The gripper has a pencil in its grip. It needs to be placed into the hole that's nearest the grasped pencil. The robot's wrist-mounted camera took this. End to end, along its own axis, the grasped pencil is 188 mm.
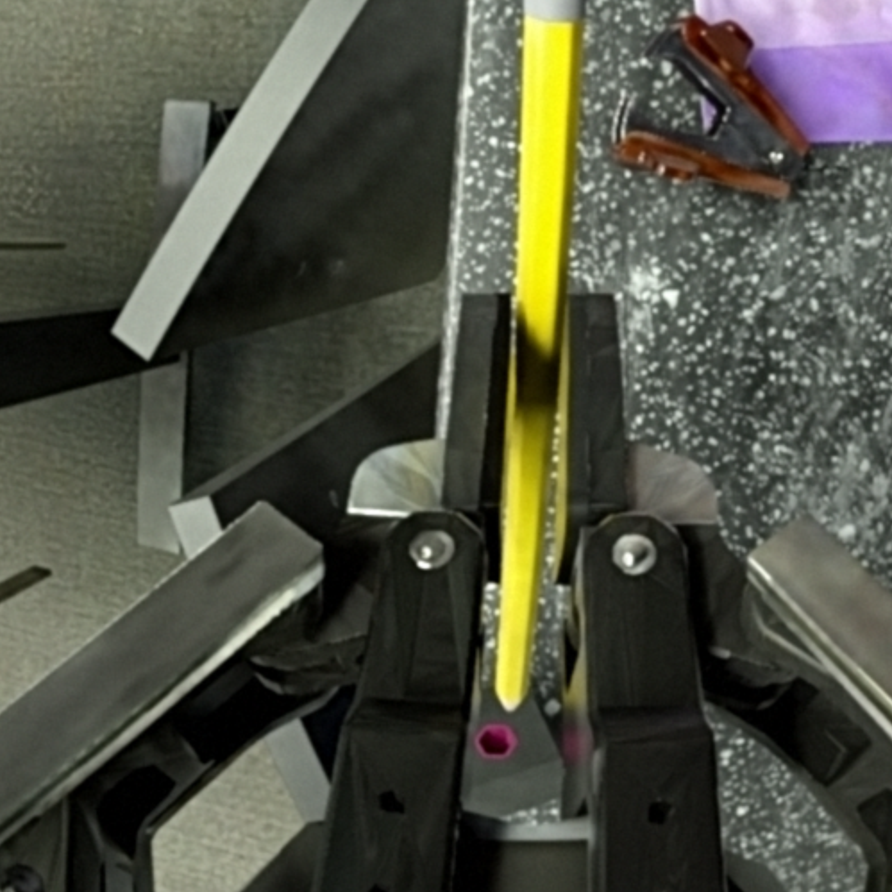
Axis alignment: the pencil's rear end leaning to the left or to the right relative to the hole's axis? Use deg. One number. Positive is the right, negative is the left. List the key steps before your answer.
Leading end at [509, 713]
50 mm back along its center line: [519, 602]
If it were straight, that would be at [498, 600]
The difference has a component of 20.6 px to the right
At about 4.99 px/mm, that's 20.6 / 4.99 = 4.1 mm
Its rear end leans asin(4.1 / 50) = 5° that way, so its leading end points to the left
=> 5

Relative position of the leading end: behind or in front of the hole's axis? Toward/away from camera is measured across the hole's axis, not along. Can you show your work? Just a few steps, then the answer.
Leading end at [509, 713], hole at [496, 741]
Gap along the axis ≈ 27.1 mm
Pushed straight in, it lands at [514, 757]
Its miss has a component of 18.3 px toward the viewer
Scale that way ≈ 3.17 px/mm
Offset = 18.3 / 3.17 = 5.8 mm
=> In front

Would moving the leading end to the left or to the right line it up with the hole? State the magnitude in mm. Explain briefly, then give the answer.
Leading end at [509, 713], hole at [496, 741]
Gap along the axis ≈ 27.1 mm
Pushed straight in, it lands at [514, 757]
Its miss has a component of 16.1 px to the right
Scale that way ≈ 3.75 px/mm
Offset = 16.1 / 3.75 = 4.3 mm
=> Left, 4.3 mm

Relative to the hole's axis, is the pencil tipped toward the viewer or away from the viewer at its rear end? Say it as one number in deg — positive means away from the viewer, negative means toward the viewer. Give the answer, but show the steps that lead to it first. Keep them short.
If it were straight, the pencil would be seen about 28° from end-on
It's seen about 27° from end-on
Its rear end leans 28 - 27 = 1° toward the viewer, so its leading end points away from the viewer
=> -1
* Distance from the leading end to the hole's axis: 7.2 mm
